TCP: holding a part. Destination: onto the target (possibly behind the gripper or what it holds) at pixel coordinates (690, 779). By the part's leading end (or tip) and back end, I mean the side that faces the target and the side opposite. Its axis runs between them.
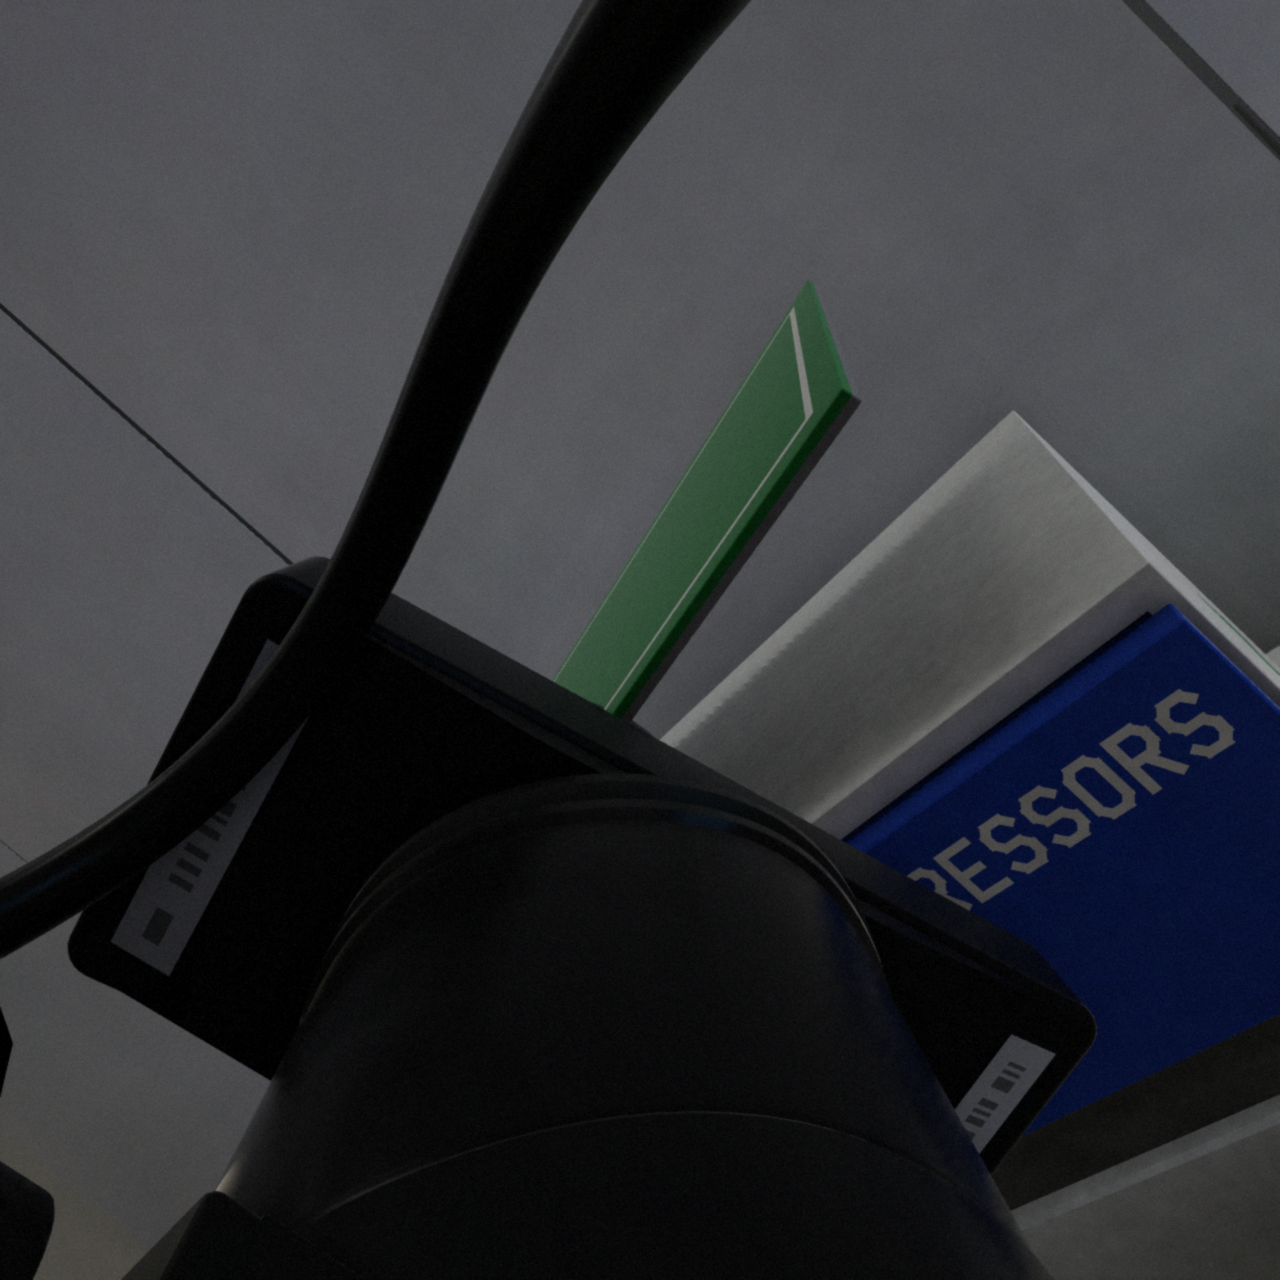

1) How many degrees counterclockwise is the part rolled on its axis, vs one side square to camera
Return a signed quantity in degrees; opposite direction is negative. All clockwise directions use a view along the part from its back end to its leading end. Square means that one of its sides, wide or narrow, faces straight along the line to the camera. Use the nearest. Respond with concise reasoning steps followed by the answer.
Across its leading end, its midline runs from (427, 932) to (835, 327)
Square to the camera, that would run from (375, 1079) to (777, 348)
So it's rolled about 34° clockwise
Final answer: -34
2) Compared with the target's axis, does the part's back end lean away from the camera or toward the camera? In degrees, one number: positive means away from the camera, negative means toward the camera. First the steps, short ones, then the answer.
If it were straight, the part would be seen about 86° from end-on
It's seen about 82° from end-on
Its back end leans 86 - 82 = 4° toward the camera, so its leading end points away from the camera
Final answer: -4
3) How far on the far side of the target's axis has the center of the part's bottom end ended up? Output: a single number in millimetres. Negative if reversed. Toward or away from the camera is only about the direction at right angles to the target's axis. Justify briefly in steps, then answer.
Leading end at (584, 699), target at (690, 779)
Gap along the axis ≈ 40.0 mm
Pushed straight on, it lands at (689, 792)
Its miss has a component of 7.8 px toward the camera
Scale that way ≈ 0.74 px/mm
Offset = 7.8 / 0.74 = 10.5 mm
Final answer: -10.5
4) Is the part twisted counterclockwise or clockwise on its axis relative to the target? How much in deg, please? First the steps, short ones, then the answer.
Across its leading end, its midline runs from (427, 932) to (835, 327)
Matched to the target, that would run from (425, 937) to (834, 326)
So it's rolled about 1° clockwise
Final answer: 1 deg clockwise
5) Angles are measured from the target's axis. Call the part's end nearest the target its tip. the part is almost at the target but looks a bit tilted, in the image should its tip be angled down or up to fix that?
its tip should be angled down.
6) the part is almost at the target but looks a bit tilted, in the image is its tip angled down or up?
its tip is angled up.
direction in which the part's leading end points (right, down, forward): [0.86, 0.49, 0.15]
